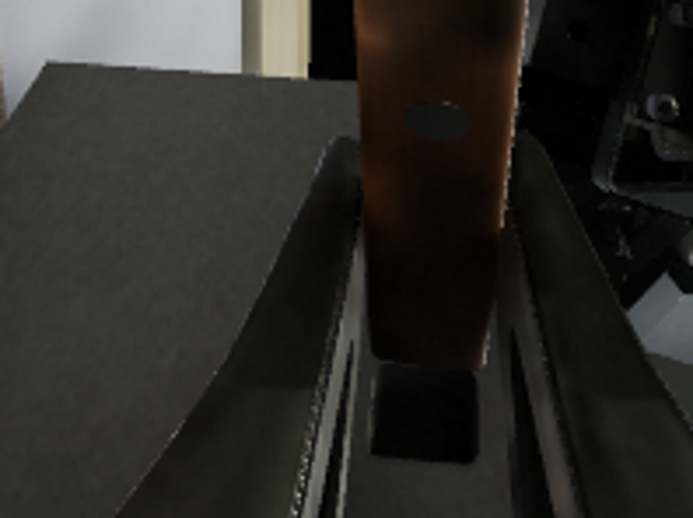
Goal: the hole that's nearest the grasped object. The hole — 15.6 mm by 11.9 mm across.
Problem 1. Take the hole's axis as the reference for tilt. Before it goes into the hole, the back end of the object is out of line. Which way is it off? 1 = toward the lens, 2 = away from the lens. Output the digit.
1
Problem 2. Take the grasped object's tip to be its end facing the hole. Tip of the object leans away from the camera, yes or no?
Yes
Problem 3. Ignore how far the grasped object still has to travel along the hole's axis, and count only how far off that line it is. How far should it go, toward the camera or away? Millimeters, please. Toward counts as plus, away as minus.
+1 mm
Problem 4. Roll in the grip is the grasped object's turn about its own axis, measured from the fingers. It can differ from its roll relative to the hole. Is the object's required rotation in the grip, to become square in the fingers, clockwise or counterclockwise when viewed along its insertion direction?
Counterclockwise
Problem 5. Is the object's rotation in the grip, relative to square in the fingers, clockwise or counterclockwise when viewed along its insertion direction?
Clockwise
